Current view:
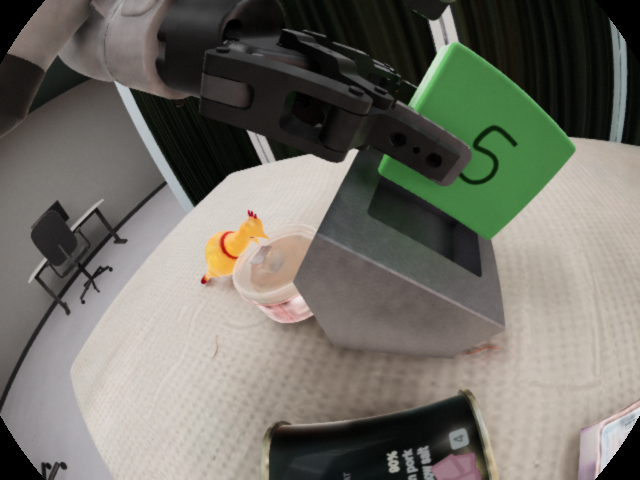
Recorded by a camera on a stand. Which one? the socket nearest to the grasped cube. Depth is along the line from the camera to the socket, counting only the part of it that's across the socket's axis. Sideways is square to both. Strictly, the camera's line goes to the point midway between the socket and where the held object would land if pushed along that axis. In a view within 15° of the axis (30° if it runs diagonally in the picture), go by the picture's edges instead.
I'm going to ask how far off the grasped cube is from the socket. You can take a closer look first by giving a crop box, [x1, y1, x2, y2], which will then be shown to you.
[300, 60, 590, 350]
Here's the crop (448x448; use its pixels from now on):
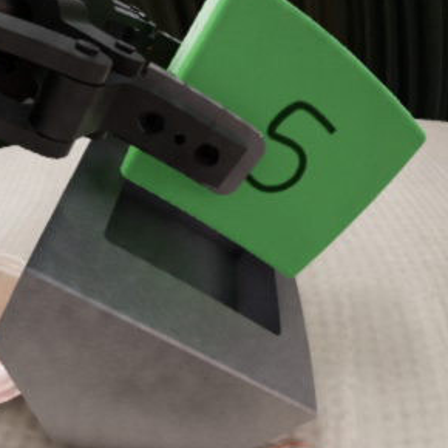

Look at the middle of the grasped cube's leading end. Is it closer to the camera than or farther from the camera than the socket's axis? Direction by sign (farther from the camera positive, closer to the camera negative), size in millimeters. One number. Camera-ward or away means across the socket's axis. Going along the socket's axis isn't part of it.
5.3

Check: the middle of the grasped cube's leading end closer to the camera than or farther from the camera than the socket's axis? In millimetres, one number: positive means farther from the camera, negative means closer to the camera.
5.3

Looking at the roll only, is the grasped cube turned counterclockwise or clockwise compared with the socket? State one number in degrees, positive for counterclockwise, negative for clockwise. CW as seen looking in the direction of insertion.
1

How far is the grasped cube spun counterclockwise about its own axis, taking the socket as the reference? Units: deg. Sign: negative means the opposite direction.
1

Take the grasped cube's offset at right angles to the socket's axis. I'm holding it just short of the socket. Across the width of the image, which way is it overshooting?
To the left.

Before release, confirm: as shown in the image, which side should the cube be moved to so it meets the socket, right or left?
Right

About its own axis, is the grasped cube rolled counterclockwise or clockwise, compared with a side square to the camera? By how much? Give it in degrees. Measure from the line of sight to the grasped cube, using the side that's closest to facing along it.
20 degrees counterclockwise

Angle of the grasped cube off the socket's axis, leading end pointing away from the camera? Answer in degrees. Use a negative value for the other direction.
0
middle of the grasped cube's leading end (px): [213, 181]
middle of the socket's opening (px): [206, 229]
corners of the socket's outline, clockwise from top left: [131, 143], [265, 223], [287, 342], [103, 239]
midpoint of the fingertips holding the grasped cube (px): [229, 121]
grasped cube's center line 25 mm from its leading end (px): [250, 132]
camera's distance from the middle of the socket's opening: 15.8 cm
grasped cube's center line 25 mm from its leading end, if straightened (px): [250, 131]
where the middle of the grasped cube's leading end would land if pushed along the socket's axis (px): [192, 209]
